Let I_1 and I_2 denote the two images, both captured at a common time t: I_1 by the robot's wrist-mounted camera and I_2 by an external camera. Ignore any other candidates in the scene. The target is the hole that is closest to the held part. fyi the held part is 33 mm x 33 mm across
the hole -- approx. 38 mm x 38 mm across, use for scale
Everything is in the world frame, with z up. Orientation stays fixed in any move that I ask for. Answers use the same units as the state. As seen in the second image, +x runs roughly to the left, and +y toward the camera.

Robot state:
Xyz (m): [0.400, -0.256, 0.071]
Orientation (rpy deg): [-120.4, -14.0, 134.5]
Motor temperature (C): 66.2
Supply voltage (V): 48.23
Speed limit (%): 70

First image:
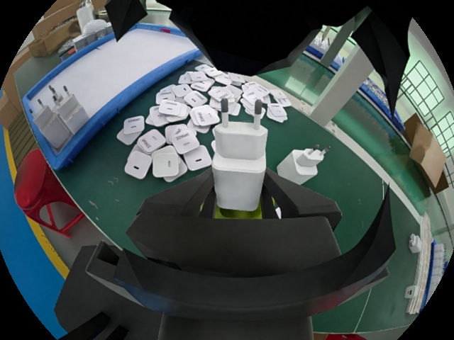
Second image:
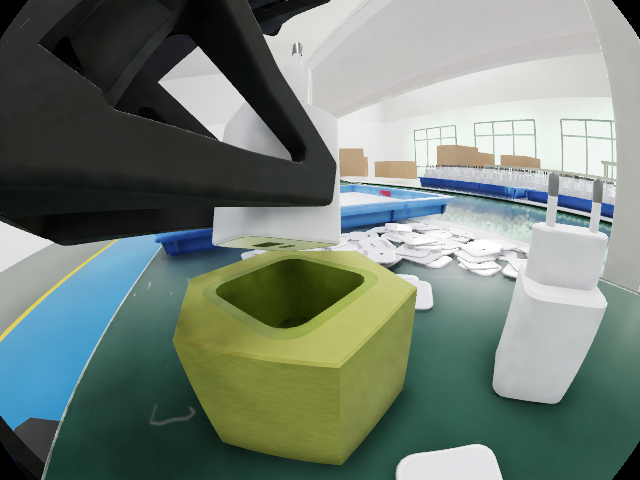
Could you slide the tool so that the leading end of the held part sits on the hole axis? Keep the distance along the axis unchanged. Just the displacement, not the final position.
[-0.004, 0.003, 0.000]

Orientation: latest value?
[-120.4, -14.0, 134.5]
